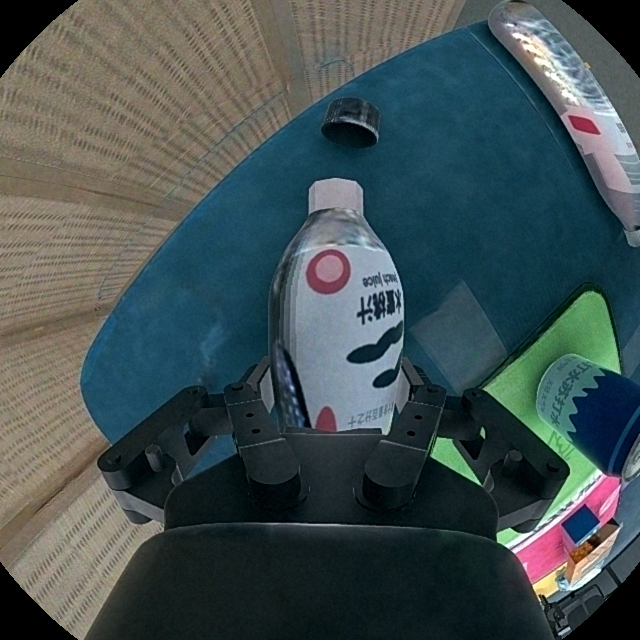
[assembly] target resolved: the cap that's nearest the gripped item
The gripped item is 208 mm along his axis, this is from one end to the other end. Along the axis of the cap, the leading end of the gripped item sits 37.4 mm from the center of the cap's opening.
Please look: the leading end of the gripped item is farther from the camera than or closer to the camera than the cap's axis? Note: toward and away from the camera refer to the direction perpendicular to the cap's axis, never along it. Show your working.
Leading end at (335, 188), cap at (349, 135)
Gap along the axis ≈ 37.4 mm
Pushed straight in, it lands at (348, 129)
Its miss has a component of 6.0 px closer to the camera
Scale that way ≈ 0.78 px/mm
Offset = 6.0 / 0.78 = 7.7 mm
Answer: Closer
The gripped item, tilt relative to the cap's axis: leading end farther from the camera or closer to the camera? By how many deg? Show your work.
If it were straight, the gripped item would be seen about 73° from end-on
It's seen about 67° from end-on
Its rear end leans 73 - 67 = 6° closer to the camera, so its leading end points farther from the camera
Answer: Farther, 6°
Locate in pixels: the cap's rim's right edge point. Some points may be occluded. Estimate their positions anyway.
(374, 141)
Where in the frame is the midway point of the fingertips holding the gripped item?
(335, 374)
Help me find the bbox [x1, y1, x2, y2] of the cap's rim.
[324, 123, 374, 147]
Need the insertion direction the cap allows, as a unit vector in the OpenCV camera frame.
[0.20, -0.96, -0.19]
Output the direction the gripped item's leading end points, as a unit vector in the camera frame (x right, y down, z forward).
[0.00, -1.00, -0.08]
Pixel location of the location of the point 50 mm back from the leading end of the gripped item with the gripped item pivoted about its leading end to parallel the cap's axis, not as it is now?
(316, 280)
